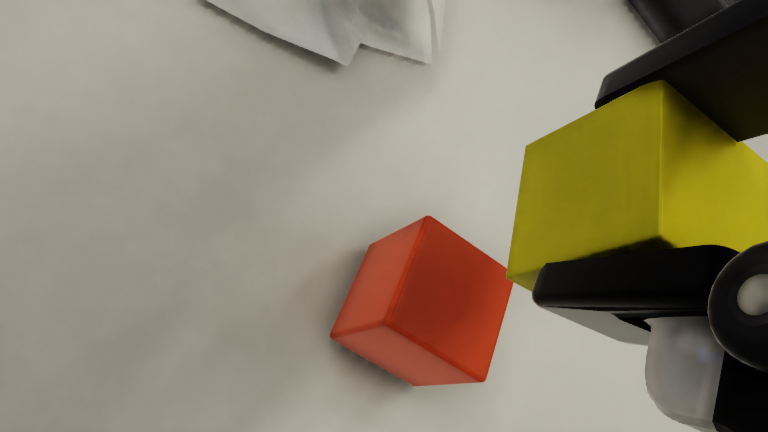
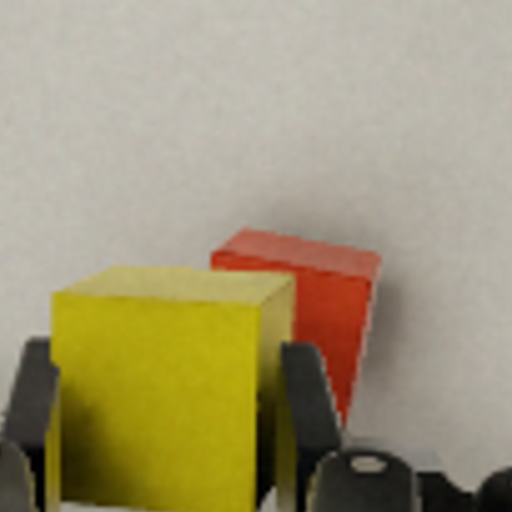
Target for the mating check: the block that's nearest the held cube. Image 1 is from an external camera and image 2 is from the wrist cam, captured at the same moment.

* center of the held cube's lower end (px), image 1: (570, 240)
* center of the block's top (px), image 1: (457, 296)
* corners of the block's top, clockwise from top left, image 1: (428, 211), (518, 273), (488, 384), (385, 322)
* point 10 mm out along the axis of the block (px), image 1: (485, 288)
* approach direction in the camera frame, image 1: [-0.50, 0.29, 0.82]
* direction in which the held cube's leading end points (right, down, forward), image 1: [-0.53, 0.28, 0.80]
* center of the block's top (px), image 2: (277, 343)
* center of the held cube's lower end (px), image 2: (200, 362)
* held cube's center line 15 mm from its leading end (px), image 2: (178, 383)
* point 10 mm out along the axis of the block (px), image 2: (268, 355)
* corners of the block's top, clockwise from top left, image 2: (210, 248), (372, 280), (343, 435), (186, 402)
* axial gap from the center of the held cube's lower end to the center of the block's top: 30.4 mm
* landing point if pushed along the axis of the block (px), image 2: (237, 322)
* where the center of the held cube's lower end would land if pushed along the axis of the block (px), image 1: (473, 272)
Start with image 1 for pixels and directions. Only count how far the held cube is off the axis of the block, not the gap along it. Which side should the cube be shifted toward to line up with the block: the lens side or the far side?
the lens side
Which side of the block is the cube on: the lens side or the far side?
the far side
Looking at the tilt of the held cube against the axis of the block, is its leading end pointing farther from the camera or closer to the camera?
closer
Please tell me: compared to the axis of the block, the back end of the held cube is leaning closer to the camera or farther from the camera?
farther
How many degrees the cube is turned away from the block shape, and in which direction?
8° counterclockwise
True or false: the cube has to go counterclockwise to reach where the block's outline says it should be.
False.
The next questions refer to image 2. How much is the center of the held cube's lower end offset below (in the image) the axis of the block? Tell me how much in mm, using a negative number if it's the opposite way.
-3.5
